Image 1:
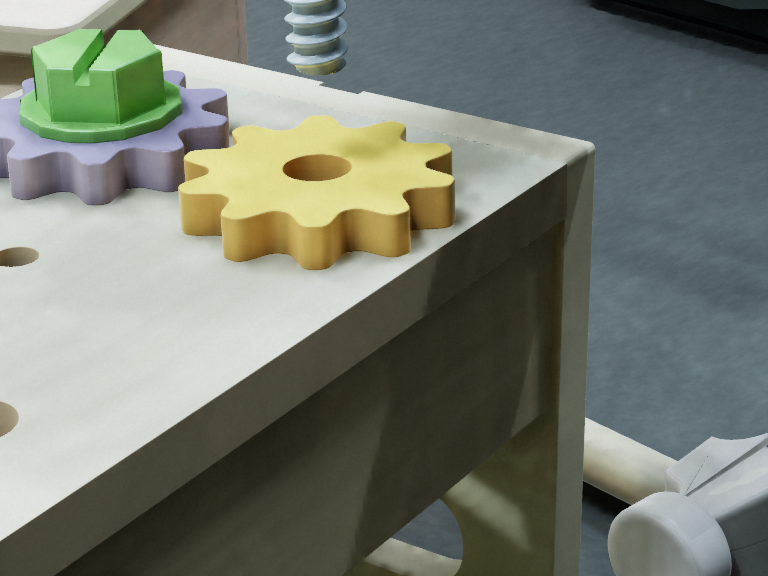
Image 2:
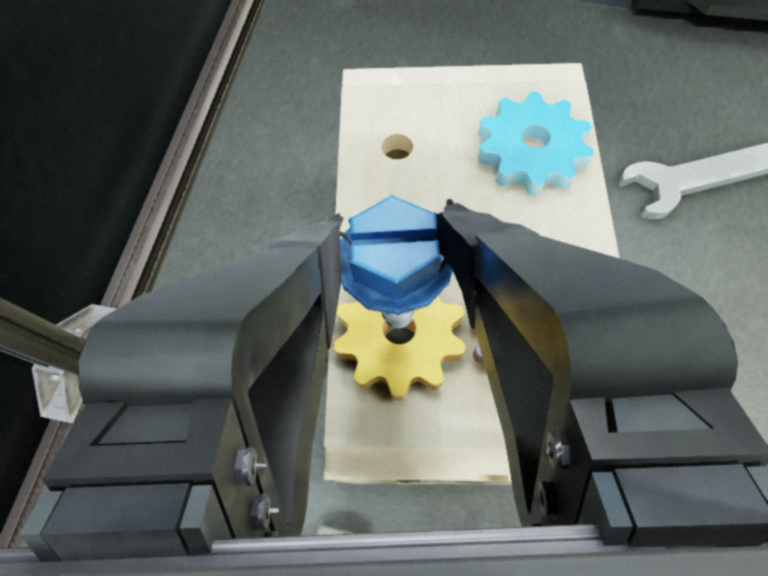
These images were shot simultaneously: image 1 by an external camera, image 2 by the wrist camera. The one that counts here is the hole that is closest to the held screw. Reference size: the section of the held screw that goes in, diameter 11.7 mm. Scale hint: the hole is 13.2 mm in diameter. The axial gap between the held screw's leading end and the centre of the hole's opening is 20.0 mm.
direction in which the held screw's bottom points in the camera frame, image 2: [0.04, 0.40, 0.92]
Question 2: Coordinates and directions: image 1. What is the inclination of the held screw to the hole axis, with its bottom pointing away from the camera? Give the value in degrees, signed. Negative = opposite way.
+1
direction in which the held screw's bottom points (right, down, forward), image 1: [0.03, 0.89, 0.45]
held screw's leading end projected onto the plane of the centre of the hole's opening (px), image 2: (399, 332)
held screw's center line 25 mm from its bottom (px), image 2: (397, 287)
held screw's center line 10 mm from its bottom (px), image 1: (315, 16)
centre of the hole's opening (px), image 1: (317, 167)
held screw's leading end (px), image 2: (398, 315)
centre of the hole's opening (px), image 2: (399, 328)
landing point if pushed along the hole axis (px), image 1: (322, 163)
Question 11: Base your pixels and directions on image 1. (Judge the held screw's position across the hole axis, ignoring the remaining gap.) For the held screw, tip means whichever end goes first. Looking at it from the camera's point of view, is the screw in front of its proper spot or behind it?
behind
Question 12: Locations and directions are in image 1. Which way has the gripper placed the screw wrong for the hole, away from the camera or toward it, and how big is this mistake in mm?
Away from the camera, 1.4 mm.
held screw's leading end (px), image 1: (317, 66)
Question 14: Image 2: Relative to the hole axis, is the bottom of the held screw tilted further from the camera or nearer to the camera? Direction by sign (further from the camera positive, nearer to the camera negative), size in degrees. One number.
-1
